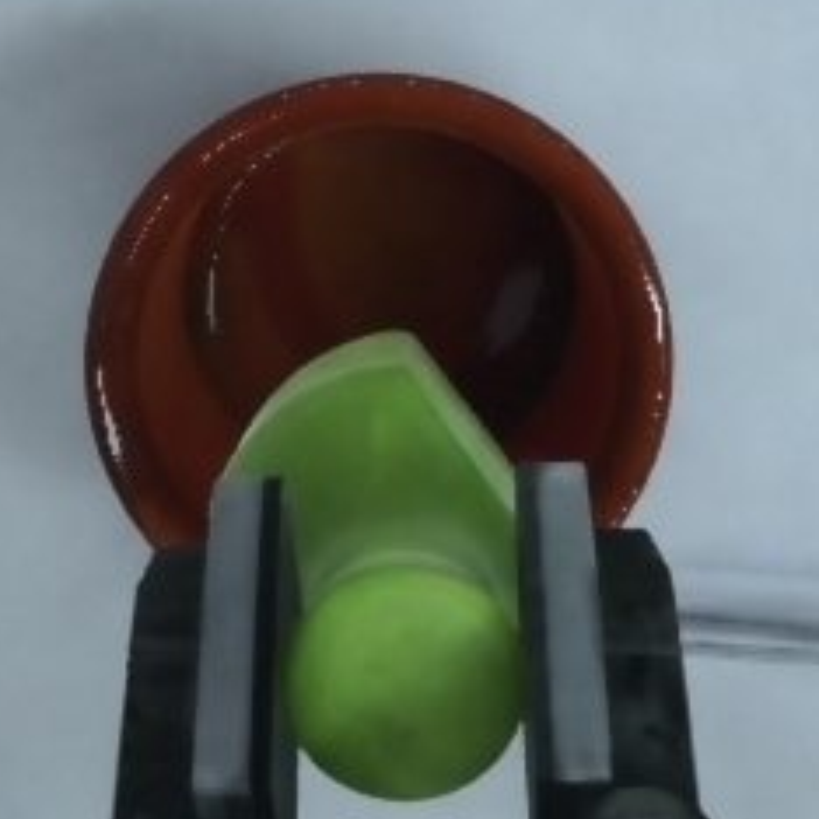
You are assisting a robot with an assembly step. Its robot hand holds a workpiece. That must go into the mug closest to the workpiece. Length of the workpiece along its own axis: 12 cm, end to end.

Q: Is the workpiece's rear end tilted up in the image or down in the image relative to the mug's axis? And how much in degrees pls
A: up, 4°
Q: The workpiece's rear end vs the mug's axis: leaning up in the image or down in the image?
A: up
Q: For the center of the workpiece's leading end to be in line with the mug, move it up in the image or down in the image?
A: up
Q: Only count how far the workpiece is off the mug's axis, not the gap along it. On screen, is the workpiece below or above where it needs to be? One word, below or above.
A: below
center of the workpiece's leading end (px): (401, 439)
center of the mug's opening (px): (376, 376)
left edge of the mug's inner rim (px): (107, 375)
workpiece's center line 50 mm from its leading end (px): (401, 509)
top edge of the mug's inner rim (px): (378, 101)
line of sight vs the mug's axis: 12°
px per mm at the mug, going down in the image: 6.4
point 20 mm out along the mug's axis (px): (376, 406)
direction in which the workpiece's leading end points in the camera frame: [0.04, -0.18, 0.98]
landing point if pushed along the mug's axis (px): (401, 430)
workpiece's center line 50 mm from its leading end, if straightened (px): (405, 538)
